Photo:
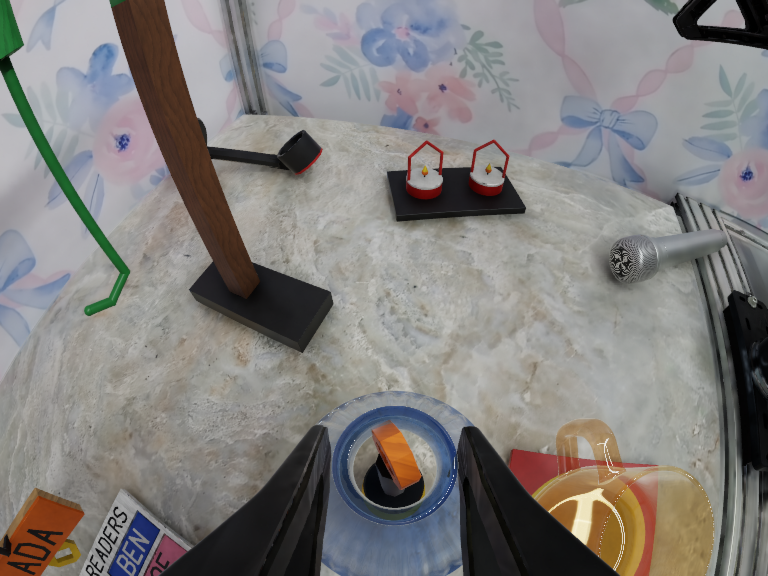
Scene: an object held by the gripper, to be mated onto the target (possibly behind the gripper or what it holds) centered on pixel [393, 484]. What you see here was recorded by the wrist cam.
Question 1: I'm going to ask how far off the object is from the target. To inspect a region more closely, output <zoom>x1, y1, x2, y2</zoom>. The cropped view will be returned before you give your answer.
<zoom>160, 246, 490, 576</zoom>
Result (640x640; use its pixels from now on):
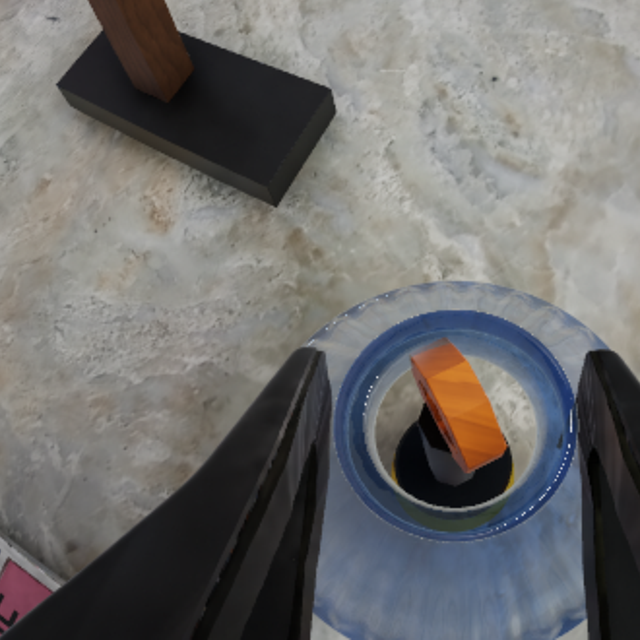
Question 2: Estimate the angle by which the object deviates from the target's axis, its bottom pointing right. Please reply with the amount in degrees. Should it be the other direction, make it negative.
0
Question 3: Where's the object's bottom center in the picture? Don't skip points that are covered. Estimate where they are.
(454, 469)
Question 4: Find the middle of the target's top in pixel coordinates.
(453, 462)
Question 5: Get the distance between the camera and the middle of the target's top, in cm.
17.7 cm
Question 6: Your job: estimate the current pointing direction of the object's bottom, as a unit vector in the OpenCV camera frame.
[0.02, 0.60, 0.80]
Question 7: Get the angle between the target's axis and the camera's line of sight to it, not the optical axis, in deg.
6°
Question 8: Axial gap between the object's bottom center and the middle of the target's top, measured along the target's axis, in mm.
Can't tell exactly when looking along the axis: probably 0 to 18 mm. A look from the side would settle it.
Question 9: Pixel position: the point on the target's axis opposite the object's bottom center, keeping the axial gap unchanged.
(453, 459)
